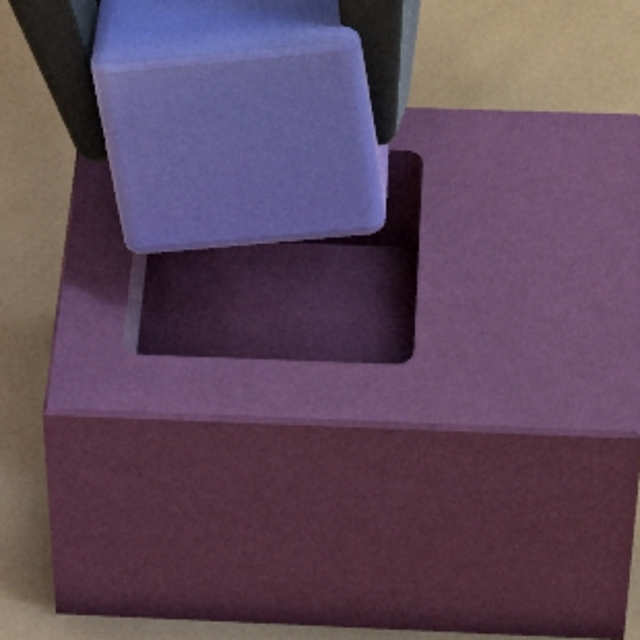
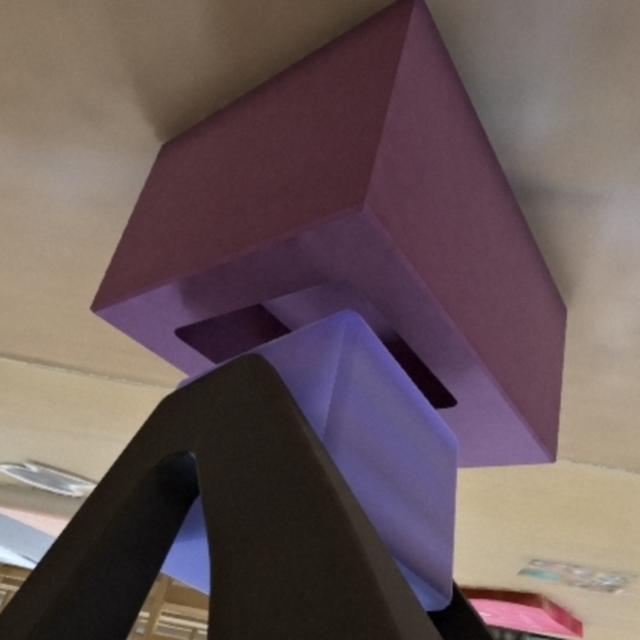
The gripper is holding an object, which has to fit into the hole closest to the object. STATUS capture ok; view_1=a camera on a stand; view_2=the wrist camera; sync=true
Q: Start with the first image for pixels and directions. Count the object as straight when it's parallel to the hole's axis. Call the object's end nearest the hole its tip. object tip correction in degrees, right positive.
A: -7
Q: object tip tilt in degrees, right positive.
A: 7
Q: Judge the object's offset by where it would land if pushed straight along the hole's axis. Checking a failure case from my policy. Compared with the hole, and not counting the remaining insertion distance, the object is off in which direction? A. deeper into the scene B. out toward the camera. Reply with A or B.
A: A
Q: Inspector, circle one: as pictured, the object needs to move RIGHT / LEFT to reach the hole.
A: Right
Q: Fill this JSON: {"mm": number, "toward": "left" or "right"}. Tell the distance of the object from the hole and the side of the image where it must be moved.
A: {"mm": 1.4, "toward": "right"}
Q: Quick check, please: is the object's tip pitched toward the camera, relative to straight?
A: Yes
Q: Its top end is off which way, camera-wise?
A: Away from the camera.
